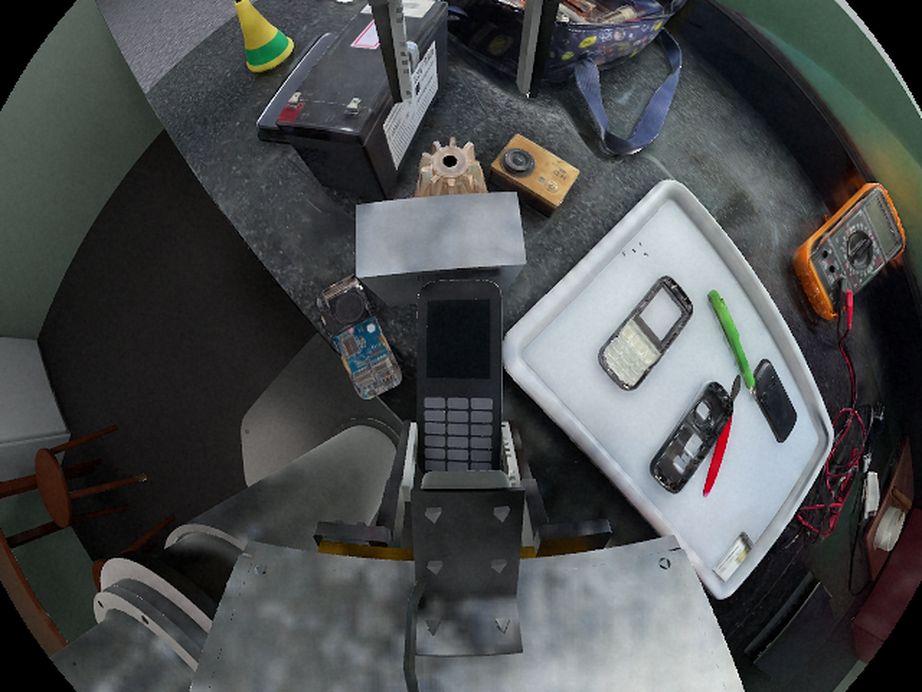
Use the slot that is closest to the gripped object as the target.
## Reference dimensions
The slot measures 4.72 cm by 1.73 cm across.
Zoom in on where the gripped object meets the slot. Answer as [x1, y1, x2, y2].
[280, 240, 560, 520]
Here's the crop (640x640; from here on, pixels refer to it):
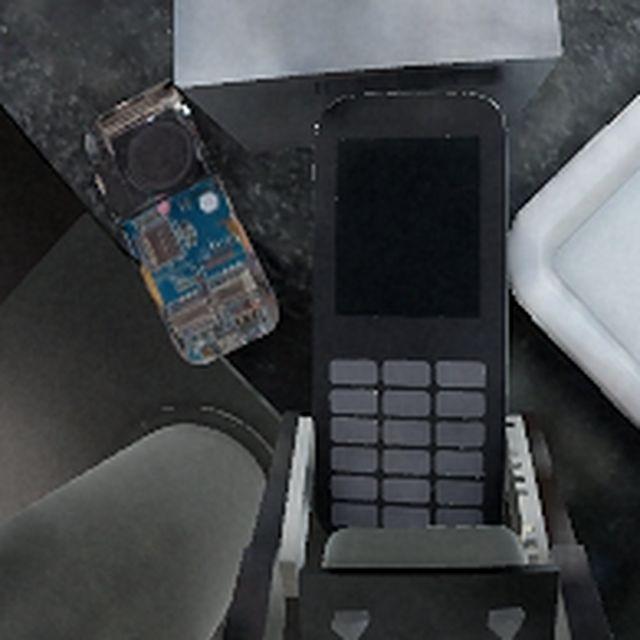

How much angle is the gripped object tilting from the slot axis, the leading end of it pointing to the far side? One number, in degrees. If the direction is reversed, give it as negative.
0

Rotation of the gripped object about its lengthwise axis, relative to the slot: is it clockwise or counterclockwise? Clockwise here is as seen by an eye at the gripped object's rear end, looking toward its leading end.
Counterclockwise

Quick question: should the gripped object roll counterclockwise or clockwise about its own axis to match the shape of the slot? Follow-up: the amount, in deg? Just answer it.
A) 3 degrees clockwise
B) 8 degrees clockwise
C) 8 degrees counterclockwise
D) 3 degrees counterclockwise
B

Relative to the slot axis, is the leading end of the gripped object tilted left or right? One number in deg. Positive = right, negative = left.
5

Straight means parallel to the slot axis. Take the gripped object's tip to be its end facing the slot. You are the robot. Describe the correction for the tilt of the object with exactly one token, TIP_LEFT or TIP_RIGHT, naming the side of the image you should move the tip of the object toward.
TIP_LEFT

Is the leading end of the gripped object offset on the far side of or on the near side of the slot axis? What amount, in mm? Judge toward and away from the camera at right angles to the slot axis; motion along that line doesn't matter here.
Can't tell exactly from this view: probably between 9 mm to the near side and 5 mm to the far side. A closer look or another angle would help.

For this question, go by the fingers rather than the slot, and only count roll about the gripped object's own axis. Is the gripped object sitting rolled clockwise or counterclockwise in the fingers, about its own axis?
Counterclockwise

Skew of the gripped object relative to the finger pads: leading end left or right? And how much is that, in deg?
0 degrees

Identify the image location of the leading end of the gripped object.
(412, 98)

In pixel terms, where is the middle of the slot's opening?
(412, 81)

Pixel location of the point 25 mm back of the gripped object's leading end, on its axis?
(411, 205)

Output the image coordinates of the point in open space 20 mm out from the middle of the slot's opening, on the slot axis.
(419, 163)

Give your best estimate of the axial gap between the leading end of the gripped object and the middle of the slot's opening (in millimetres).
5

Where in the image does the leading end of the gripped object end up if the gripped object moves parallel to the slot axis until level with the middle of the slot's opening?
(410, 77)

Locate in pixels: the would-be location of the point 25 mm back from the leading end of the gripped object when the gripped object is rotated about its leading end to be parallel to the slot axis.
(421, 204)
